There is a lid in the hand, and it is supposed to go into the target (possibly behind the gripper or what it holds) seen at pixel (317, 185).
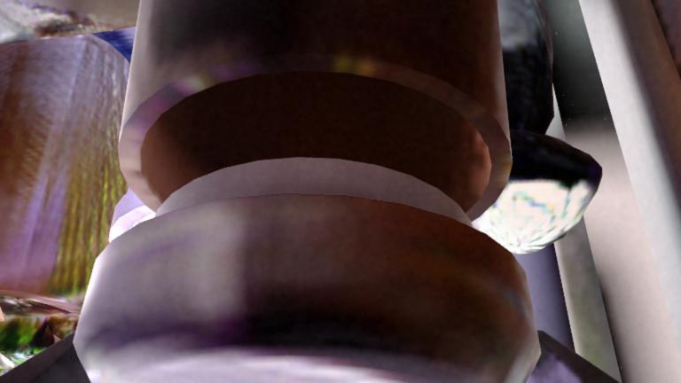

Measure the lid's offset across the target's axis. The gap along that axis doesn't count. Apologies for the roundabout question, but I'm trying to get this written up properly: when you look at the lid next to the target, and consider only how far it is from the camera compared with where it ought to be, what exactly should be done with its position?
Move it closer to the camera
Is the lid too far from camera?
Yes
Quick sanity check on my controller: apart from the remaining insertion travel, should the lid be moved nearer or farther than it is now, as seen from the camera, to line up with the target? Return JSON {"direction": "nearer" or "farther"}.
{"direction": "nearer"}
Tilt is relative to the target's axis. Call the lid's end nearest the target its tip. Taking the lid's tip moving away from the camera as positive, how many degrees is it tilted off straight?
5°
